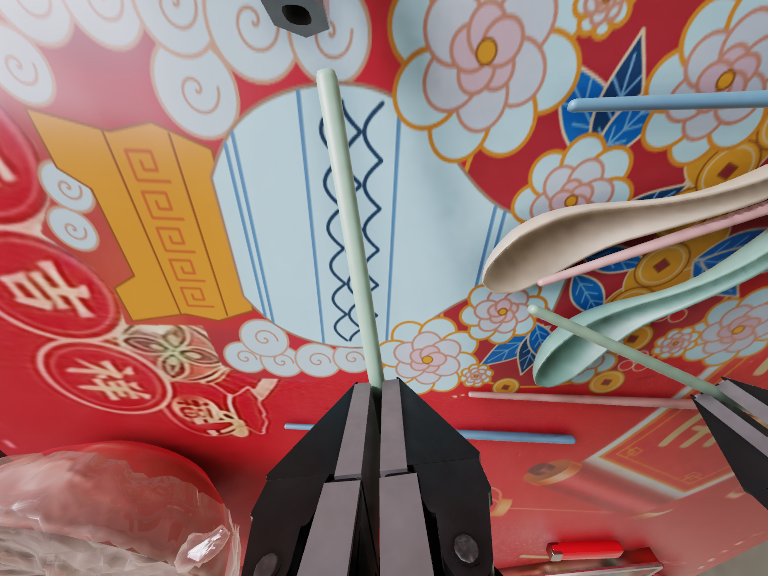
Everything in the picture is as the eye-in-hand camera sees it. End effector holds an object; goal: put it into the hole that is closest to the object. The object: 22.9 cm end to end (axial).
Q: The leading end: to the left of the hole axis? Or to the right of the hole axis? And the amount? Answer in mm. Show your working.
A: Leading end at (326, 71), hole at (297, 15)
Gap along the axis ≈ 11.5 mm
Pushed straight in, it lands at (324, 18)
Its miss has a component of 28.4 px right
Scale that way ≈ 4.02 px/mm
Offset = 28.4 / 4.02 = 7.1 mm
Answer: 7.1 mm right
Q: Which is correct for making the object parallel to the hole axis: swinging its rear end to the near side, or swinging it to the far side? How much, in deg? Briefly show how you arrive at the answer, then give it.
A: If it were straight, the object would be seen about 67° from end-on
It's seen about 61° from end-on
Its rear end leans 67 - 61 = 6° to the near side, so its leading end points to the far side
Answer: 6 degrees to the far side
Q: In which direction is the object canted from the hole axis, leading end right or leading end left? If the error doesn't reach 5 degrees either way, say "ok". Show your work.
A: Leading end at (326, 71)
50 mm back along its center line: (355, 249)
If it were straight, that would be at (330, 249)
The difference has a component of 23.2 px right
At about 3.04 px/mm, that's 23.2 / 3.04 = 7.6 mm
Its rear end leans asin(7.6 / 50) = 9° that way, so its leading end points left
Answer: left
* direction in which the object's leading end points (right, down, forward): [-0.14, -0.97, -0.22]
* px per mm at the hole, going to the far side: 2.8
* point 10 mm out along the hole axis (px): (299, 61)
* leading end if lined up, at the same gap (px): (299, 68)
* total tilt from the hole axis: 11 degrees
